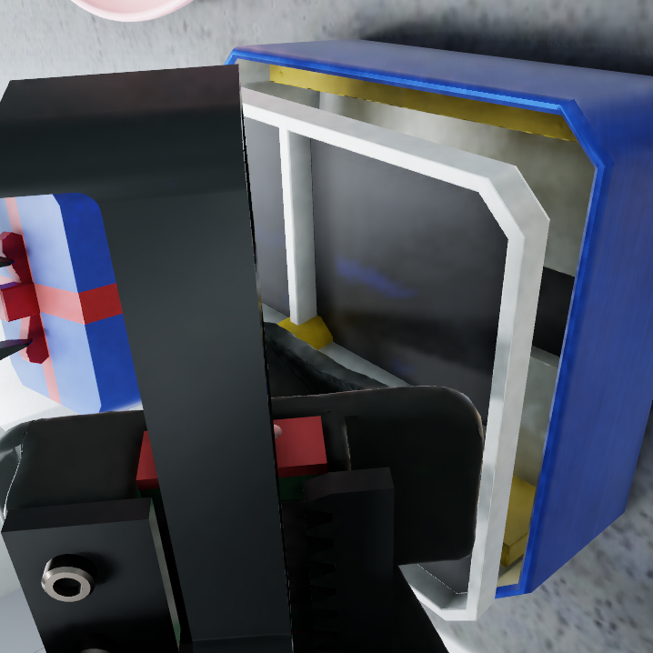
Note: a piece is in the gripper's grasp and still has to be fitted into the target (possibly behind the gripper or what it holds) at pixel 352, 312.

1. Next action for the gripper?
Tilt the piece's tail end 8° toward the top of the picture and 3° nearer to the camera, pivoting on its leading end. Turn it 3° anticlockwise, as seen from its tail end. Move the piece 2 mm toward the top of the picture and 1 mm further from the camera. Then push it straight in.

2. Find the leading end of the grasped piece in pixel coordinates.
(322, 330)

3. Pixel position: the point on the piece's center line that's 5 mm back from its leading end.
(307, 339)

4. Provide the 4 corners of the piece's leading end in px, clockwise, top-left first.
(159, 60), (560, 174), (495, 616), (207, 405)

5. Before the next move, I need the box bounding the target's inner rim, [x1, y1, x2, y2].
[215, 52, 605, 615]

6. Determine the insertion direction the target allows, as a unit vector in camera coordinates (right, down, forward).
[0.75, -0.26, 0.61]

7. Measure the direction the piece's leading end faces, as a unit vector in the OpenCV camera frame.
[0.72, -0.39, 0.57]

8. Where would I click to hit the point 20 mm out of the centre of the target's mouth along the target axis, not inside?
(292, 334)

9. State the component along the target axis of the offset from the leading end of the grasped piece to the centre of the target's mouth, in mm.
12 mm

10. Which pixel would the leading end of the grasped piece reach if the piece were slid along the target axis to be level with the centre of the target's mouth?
(357, 317)
